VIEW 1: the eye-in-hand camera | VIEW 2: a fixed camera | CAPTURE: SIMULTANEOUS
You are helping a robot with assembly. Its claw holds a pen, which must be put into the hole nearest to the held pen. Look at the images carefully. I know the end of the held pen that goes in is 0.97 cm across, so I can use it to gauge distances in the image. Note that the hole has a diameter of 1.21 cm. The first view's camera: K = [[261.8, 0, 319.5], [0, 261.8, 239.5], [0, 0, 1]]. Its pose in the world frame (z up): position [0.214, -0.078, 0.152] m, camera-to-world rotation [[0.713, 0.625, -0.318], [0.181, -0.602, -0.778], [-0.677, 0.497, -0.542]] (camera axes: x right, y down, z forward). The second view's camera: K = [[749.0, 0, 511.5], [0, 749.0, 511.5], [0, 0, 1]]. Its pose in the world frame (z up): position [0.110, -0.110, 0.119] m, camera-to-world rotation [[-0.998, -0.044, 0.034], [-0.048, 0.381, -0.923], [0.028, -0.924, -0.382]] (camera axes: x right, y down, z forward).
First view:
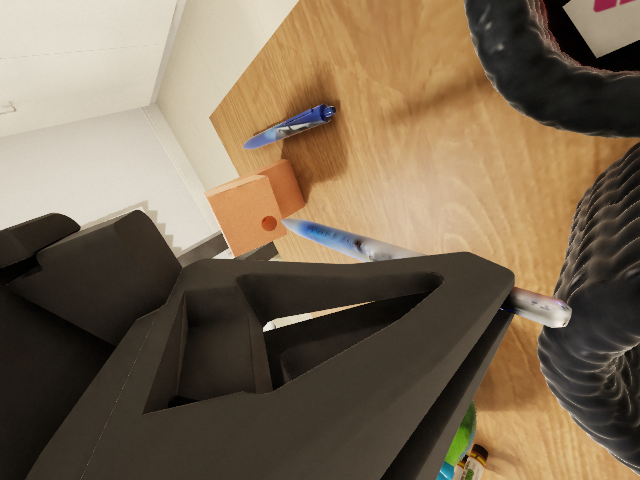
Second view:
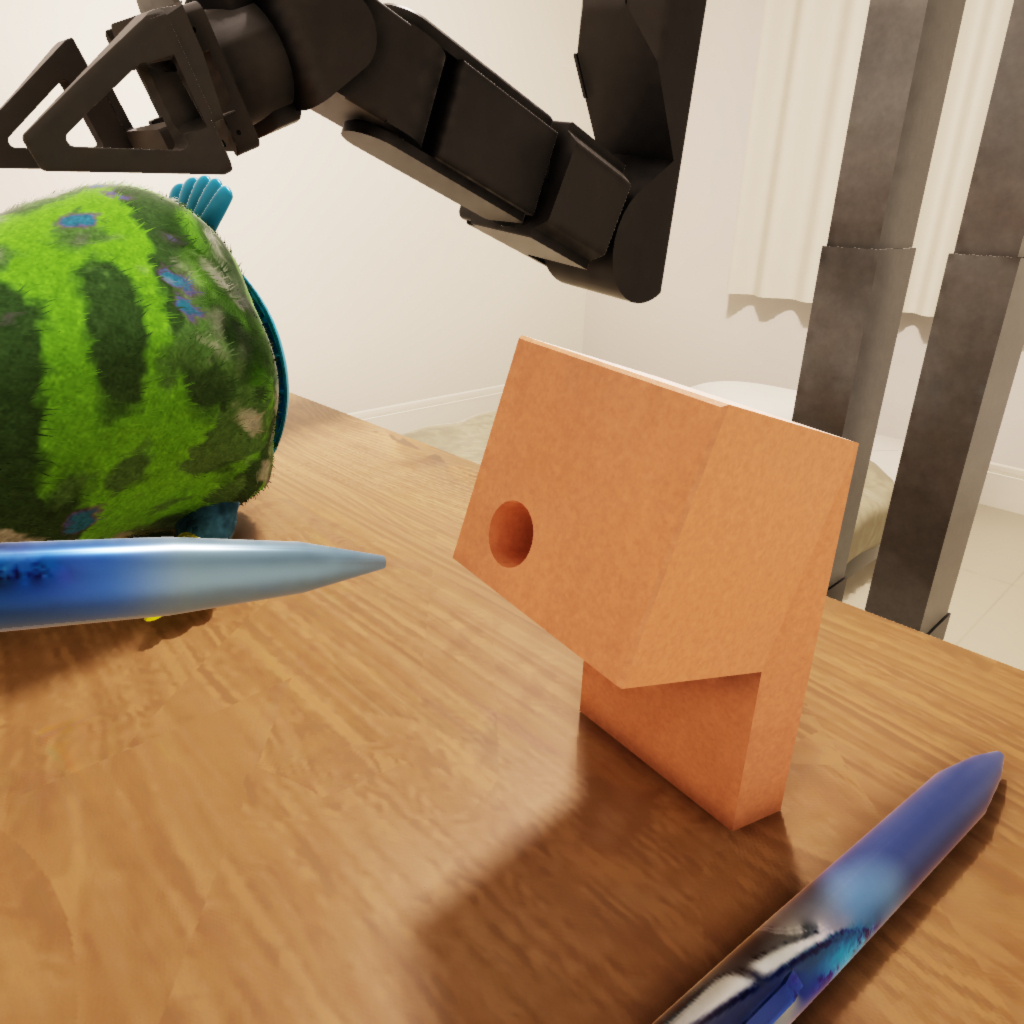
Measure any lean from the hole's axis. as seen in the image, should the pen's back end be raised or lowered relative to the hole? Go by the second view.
it should be raised.
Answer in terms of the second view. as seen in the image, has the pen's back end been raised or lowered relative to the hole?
it's been lowered.
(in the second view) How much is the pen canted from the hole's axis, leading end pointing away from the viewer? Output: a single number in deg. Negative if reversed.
-2
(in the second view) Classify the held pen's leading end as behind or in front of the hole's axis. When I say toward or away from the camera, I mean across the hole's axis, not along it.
in front
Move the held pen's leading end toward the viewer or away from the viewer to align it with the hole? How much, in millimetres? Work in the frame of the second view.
away, 5 mm
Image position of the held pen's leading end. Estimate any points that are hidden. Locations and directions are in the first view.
[282, 220]
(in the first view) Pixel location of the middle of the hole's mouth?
[269, 223]
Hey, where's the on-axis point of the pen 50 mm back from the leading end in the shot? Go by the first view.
[321, 234]
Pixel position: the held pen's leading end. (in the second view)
[382, 562]
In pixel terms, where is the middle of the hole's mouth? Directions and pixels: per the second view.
[510, 534]
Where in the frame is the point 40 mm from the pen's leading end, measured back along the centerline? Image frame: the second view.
[76, 582]
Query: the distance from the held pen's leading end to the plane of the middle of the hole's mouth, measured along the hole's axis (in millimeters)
29 mm
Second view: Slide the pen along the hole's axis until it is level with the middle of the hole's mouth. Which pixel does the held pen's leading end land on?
[526, 567]
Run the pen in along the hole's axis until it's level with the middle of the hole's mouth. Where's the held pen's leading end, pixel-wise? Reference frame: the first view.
[270, 213]
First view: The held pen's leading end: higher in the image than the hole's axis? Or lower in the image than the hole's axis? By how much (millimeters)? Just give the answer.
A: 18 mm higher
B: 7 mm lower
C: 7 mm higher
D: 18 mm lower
C
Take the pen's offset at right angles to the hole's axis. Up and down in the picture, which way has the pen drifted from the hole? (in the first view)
Up
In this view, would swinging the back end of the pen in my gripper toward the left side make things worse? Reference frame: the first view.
No
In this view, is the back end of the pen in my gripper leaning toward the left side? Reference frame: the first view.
No
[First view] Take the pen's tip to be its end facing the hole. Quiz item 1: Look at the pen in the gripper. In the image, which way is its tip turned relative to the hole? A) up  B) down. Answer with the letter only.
B
